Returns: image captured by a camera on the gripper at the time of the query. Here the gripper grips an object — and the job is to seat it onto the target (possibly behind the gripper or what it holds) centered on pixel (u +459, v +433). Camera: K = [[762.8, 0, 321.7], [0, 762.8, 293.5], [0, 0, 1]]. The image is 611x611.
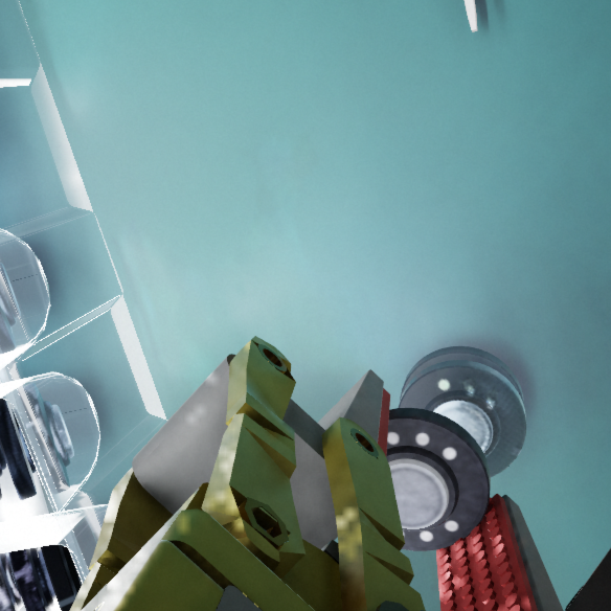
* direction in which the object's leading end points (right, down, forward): [0.23, -0.31, 0.92]
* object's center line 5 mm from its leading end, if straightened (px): (411, 485)
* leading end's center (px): (413, 474)
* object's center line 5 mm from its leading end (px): (411, 486)
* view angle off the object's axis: 32°
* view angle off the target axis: 27°
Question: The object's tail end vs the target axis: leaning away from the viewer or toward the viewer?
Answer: away
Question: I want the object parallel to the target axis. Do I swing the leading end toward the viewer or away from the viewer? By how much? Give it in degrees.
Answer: away, 2°
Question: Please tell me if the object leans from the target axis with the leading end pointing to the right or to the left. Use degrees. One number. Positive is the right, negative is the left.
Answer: 1
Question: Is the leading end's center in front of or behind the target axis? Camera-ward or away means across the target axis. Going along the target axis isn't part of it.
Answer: in front
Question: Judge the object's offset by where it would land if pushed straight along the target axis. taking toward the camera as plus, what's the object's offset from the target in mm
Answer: +2.0 mm
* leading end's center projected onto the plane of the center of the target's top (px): (425, 420)
